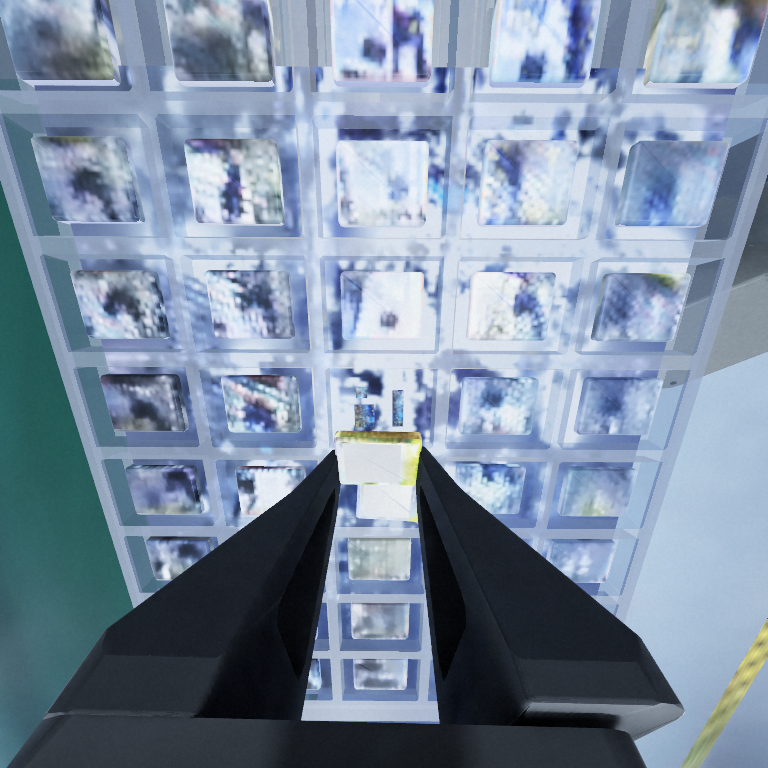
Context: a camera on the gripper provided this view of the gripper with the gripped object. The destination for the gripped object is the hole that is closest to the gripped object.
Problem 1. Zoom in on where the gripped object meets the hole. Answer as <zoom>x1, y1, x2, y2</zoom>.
<zoom>270, 280, 530, 540</zoom>
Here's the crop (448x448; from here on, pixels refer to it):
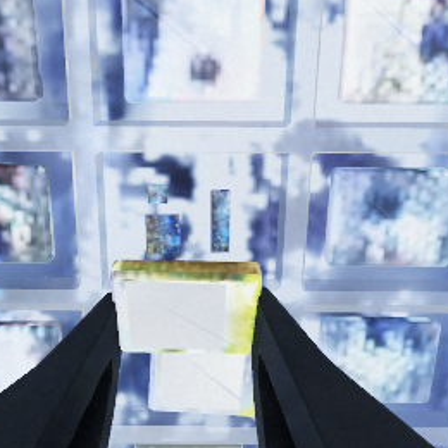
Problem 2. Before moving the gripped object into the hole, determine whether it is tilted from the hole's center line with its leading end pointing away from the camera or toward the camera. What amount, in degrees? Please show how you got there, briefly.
If it were straight, the gripped object would be seen about 30° from end-on
It's seen about 47° from end-on
Its back end leans 47 - 30 = 17° away from the camera, so its leading end points toward the camera
So: 17° toward
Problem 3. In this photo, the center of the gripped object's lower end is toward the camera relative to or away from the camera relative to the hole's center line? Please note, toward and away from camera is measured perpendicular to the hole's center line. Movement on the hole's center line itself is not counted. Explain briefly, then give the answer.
Leading end at (186, 300), hole at (191, 224)
Gap along the axis ≈ 11.3 mm
Pushed straight in, it lands at (187, 277)
Its miss has a component of 53.6 px away from the camera
Scale that way ≈ 3.66 px/mm
Offset = 53.6 / 3.66 = 14.6 mm
So: Away
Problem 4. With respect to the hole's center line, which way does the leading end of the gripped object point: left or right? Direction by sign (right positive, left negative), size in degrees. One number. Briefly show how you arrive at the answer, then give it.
Leading end at (186, 300)
10 mm back along its center line: (184, 335)
If it were straight, that would be at (185, 324)
The difference has a component of 0.1 px left
At about 4.67 px/mm, that's 0.1 / 4.67 = 0.0 mm
Its back end leans asin(0.0 / 10) = 0° that way
So: 0
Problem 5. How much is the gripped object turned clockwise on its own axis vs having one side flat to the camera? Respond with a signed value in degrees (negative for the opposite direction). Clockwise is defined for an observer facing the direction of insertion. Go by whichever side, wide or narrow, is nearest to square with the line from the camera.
-2
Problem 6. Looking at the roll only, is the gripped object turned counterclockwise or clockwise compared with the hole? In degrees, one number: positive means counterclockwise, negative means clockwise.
0
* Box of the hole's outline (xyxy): [94, 151, 289, 291]
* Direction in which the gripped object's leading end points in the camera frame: [0.02, -0.54, 0.84]
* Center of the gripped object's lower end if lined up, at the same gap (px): (191, 241)
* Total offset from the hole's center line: 14.7 mm
